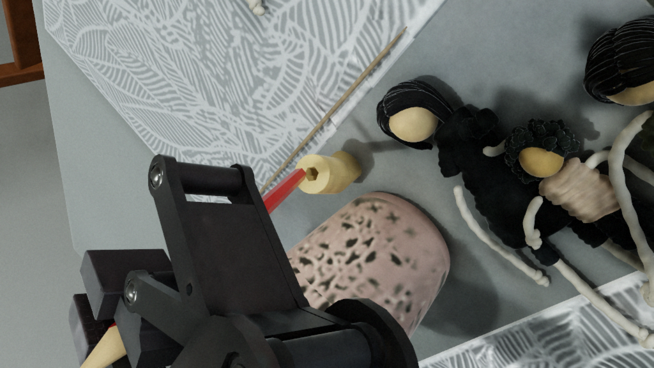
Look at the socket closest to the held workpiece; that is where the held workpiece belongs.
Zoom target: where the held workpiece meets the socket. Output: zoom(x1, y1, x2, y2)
zoom(240, 120, 340, 220)
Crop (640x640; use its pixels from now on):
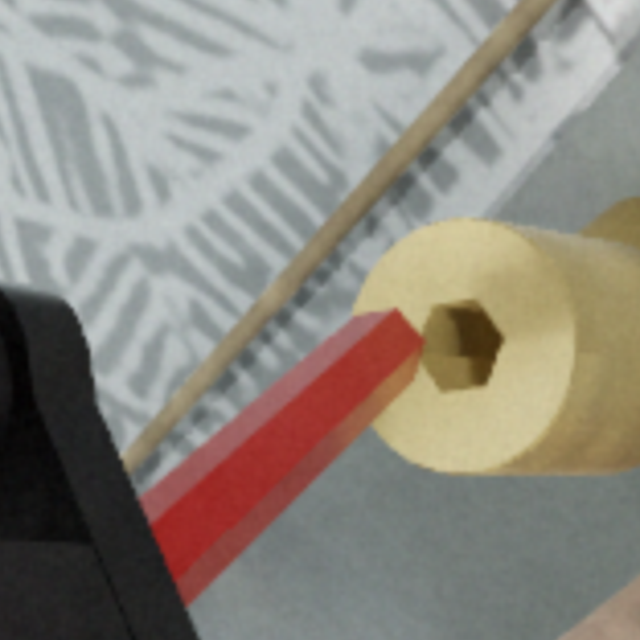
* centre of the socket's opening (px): [459, 345]
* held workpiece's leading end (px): [386, 345]
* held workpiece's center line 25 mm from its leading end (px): [305, 421]
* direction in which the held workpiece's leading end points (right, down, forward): [0.19, -0.25, 0.95]
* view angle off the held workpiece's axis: 20°
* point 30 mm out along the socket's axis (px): [285, 330]
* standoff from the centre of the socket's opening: 10.0 mm
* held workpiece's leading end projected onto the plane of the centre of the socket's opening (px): [440, 350]

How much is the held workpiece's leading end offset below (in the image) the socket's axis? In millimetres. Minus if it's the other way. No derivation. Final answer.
0.6

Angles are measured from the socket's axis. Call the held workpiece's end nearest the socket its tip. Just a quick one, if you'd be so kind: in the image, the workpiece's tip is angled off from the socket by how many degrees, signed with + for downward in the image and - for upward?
-14°

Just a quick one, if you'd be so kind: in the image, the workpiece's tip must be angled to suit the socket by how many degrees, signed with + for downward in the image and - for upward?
+14°

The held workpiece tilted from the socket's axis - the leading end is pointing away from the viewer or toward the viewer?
away

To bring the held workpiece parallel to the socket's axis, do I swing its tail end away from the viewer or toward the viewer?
away

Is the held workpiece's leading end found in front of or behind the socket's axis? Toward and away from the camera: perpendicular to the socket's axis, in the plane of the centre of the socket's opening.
behind
